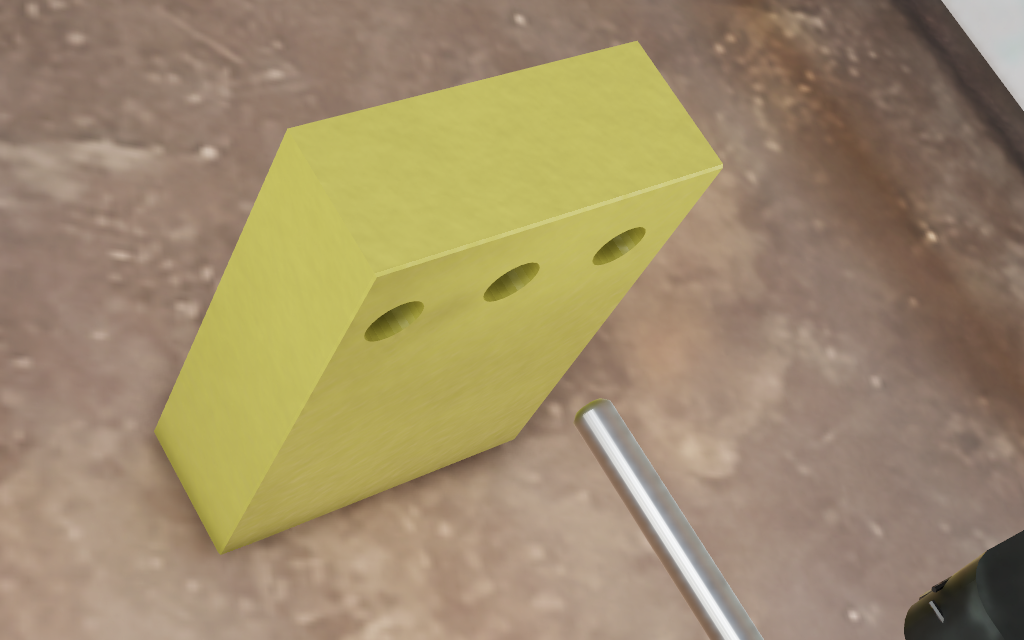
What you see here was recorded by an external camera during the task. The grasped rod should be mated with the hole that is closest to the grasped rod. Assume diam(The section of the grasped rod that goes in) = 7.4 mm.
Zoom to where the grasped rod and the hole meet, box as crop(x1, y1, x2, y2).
crop(360, 210, 720, 570)
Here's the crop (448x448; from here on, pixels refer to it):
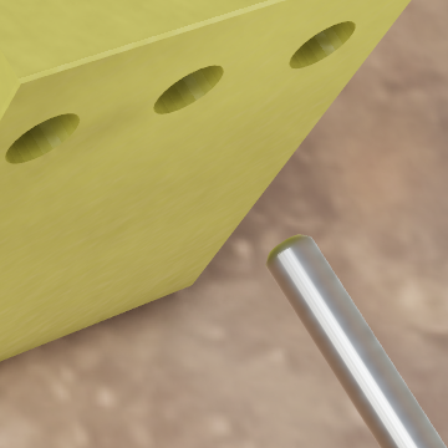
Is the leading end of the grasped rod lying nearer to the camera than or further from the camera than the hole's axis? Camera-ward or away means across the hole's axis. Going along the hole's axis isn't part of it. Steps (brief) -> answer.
Leading end at (284,245), hole at (188,89)
Gap along the axis ≈ 28.0 mm
Pushed straight in, it lands at (181,81)
Its miss has a component of 10.8 px nearer to the camera
Scale that way ≈ 2.35 px/mm
Offset = 10.8 / 2.35 = 4.6 mm
=> Nearer
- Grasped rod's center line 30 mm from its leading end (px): (403,432)
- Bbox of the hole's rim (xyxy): [153, 65, 223, 114]
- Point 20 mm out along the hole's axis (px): (261,204)
